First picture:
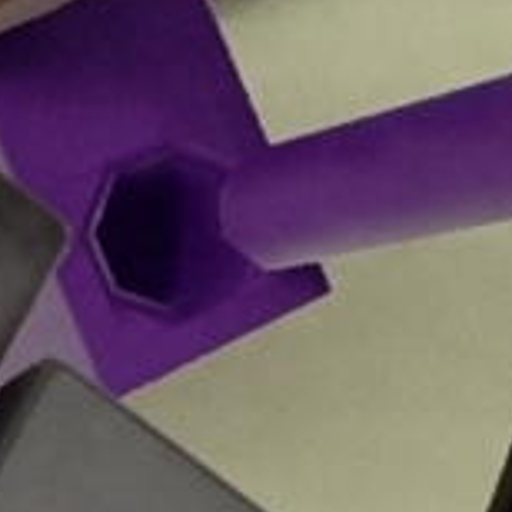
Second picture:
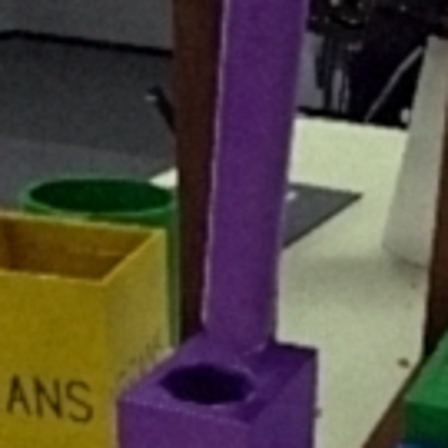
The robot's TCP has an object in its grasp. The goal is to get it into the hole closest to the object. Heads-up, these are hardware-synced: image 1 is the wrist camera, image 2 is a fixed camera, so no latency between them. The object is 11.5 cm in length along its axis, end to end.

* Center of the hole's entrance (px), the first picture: [174, 229]
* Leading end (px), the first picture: [261, 211]
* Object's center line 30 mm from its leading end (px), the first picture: [448, 164]
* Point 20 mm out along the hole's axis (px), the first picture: [259, 204]
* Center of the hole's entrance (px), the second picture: [210, 383]
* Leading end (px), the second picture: [236, 344]
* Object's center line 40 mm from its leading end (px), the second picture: [263, 38]
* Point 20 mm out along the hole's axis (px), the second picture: [209, 247]
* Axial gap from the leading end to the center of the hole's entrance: 7 mm
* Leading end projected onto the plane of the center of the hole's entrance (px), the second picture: [235, 391]
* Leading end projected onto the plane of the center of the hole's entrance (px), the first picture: [230, 220]
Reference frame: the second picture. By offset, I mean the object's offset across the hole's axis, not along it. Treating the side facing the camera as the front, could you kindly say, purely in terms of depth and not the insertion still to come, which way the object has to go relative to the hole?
Toward the back
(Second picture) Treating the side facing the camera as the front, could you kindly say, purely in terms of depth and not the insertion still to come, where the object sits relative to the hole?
In front of it
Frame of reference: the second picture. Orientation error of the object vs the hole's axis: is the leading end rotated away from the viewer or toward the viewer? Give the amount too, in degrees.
Away, 3.7°
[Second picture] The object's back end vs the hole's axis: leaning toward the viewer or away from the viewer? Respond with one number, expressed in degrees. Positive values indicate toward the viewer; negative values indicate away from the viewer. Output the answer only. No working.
+3.7
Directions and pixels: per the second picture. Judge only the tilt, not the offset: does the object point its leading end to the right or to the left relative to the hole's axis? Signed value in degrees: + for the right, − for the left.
-4.1
